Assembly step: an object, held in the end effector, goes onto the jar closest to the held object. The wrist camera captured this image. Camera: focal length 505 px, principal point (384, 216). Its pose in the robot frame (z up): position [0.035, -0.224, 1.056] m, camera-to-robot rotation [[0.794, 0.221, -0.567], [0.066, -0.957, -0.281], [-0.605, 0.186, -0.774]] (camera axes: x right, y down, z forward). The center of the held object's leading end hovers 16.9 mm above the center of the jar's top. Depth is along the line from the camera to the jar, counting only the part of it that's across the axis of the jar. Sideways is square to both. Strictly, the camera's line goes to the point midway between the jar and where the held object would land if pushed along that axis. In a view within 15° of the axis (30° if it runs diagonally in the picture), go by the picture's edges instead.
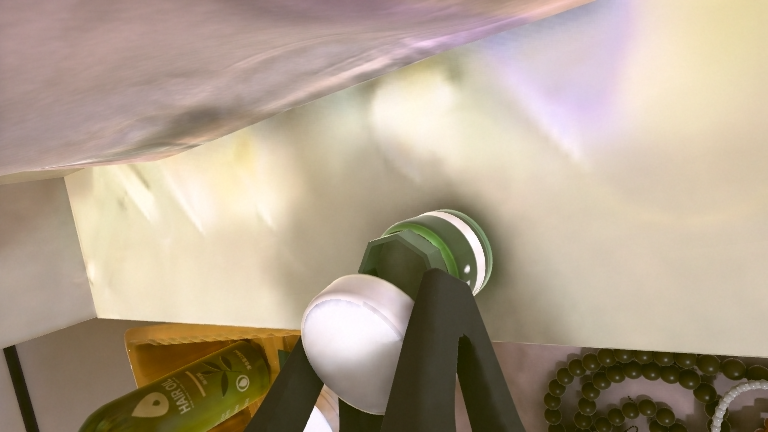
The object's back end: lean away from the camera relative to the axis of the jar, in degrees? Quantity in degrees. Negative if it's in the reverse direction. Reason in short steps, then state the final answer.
Leading end at (376, 334)
10 mm back along its center line: (353, 357)
If it were straight, that would be at (349, 350)
The difference has a component of 0.0 px towards the camera
At about 3.04 px/mm, that's 0.0 / 3.04 = 0.0 mm
Its back end leans asin(0.0 / 10) = 0° that way
Answer: 0
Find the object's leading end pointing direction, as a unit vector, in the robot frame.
[-0.12, 0.14, -0.98]
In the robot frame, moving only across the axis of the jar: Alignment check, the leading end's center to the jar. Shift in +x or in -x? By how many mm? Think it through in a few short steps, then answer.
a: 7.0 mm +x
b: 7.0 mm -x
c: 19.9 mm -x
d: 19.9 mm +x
Move down in the image ≈ -9.0 mm, along [0.65, -0.76, 0.00]
Move away from the camera ≈ 1.5 mm, along [-0.76, -0.65, 0.00]
x: -9.0 × 0.65 + 1.5 × -0.76 = -7.0 mm
Answer: b
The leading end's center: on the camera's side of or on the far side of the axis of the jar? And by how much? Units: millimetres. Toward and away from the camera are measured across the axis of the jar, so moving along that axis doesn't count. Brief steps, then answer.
Leading end at (376, 334), jar at (396, 282)
Gap along the axis ≈ 16.9 mm
Pushed straight on, it lands at (416, 310)
Its miss has a component of 4.4 px towards the camera
Scale that way ≈ 2.88 px/mm
Offset = 4.4 / 2.88 = 1.5 mm
Answer: 1.5 mm to the camera's side
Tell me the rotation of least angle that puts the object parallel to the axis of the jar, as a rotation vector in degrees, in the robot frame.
[-8, -7, 0]
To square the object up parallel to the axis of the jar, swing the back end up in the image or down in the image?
Up
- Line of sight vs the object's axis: 47 degrees
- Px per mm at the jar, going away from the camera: 2.8
